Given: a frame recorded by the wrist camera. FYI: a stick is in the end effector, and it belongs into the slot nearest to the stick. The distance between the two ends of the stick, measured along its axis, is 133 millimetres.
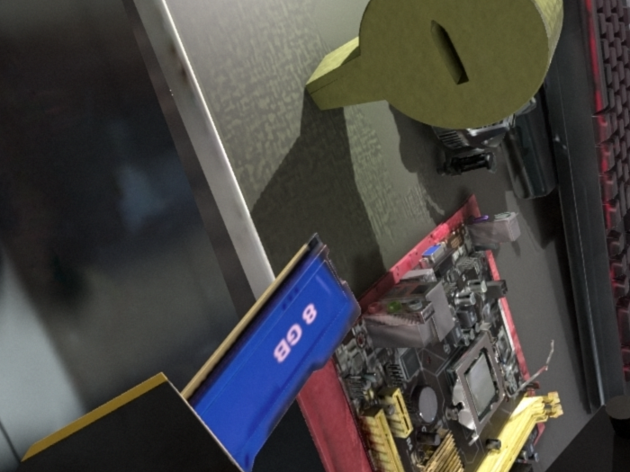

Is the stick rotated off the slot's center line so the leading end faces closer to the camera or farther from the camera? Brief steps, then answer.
Leading end at x=336, y=272
50 mm back along its center line: x=256, y=378
If it were straight, that would be at x=274, y=394
The difference has a component of 4.0 px closer to the camera
At about 1.46 px/mm, that's 4.0 / 1.46 = 2.7 mm
Its tail end leans asin(2.7 / 50) = 3° that way, so its leading end points farther from the camera
Answer: farther

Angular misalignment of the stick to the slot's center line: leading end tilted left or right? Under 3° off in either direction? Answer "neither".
right

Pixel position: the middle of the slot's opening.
x=448, y=52

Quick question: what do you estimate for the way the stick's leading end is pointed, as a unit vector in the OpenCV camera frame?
[0.55, -0.60, 0.57]

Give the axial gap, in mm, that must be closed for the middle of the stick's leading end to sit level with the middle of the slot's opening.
137.2 mm

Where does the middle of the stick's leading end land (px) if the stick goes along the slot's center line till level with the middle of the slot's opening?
x=447, y=52
